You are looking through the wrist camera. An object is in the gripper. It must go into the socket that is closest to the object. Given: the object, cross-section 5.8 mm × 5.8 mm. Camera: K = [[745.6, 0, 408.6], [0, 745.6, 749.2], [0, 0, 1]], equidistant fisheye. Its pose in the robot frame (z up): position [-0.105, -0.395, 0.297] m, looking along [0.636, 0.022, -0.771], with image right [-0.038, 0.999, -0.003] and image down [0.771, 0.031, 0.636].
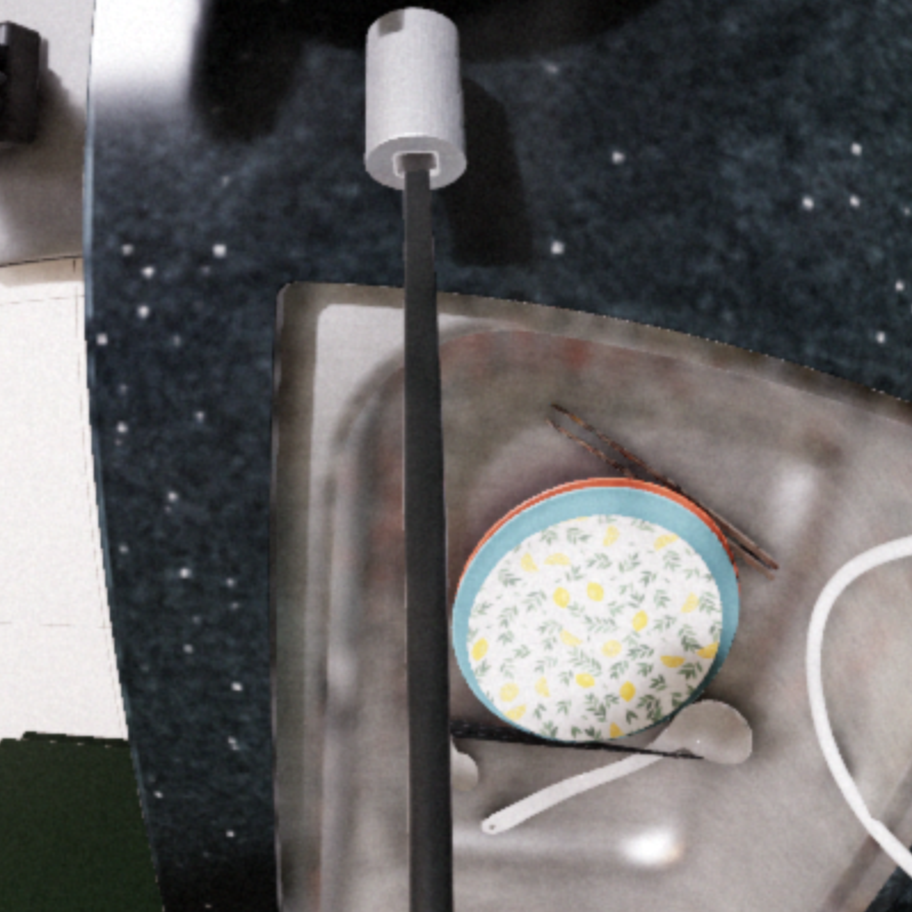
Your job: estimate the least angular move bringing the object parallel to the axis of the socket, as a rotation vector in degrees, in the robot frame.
[-2, 30, 0]
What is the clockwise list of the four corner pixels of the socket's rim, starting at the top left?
(394, 154), (435, 152), (437, 174), (398, 176)
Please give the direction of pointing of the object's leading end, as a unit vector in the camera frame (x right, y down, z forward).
[0.00, -0.92, 0.39]
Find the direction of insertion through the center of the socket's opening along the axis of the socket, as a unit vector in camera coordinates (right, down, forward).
[-0.01, -0.99, -0.12]
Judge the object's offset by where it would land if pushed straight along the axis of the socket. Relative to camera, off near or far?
Near
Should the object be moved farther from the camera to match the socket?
Yes
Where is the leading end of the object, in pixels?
(417, 179)
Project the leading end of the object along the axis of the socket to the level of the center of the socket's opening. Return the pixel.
(416, 142)
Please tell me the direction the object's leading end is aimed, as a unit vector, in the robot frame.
[-0.46, -0.02, -0.89]
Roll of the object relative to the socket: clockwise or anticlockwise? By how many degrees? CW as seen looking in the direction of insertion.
Hard to tell from this view: probably between 13.0° clockwise and 28.0° anticlockwise. A closer look or another angle would help.
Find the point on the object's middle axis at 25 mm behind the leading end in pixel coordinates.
(418, 223)
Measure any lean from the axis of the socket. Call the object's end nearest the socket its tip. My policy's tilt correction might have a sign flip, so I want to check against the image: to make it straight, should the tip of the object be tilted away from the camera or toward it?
The tip should be tilted toward the camera.
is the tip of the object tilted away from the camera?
yes
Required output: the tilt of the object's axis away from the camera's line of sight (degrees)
23.4
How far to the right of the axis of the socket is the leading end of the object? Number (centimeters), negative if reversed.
0.0
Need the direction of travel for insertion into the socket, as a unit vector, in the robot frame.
[-0.84, -0.05, -0.54]
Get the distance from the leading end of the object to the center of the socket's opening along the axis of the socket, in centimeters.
1.2
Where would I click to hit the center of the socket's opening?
(416, 164)
